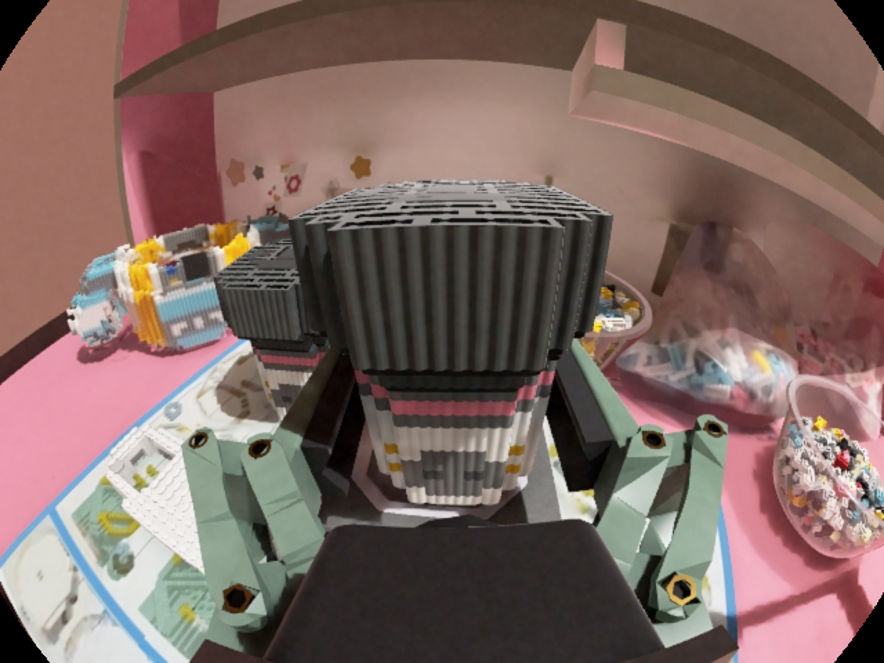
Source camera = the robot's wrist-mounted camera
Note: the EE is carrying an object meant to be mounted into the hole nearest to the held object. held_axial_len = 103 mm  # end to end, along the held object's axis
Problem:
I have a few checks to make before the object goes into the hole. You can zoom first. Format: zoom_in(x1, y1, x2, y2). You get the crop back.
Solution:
zoom_in(120, 90, 610, 580)
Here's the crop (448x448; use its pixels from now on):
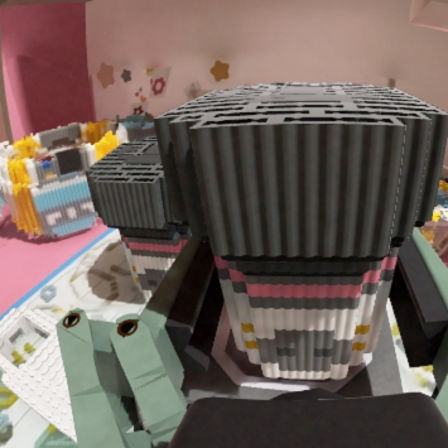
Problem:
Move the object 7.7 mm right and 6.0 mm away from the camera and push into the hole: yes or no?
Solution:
No. That move goes the wrong way. Swing the object's back end 5.6° right, pivoting on its leading end. Move the object 7.7 mm left and 6.0 mm away from the camera. Then slide it straight in.
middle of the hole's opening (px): (290, 328)
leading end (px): (306, 333)
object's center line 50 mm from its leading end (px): (305, 241)
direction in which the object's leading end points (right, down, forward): [0.03, 0.87, 0.49]
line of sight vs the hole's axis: 40.2°
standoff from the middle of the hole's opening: 5.2 mm
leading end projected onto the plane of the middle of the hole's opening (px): (305, 339)
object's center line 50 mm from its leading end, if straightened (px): (319, 244)
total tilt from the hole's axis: 5.7°
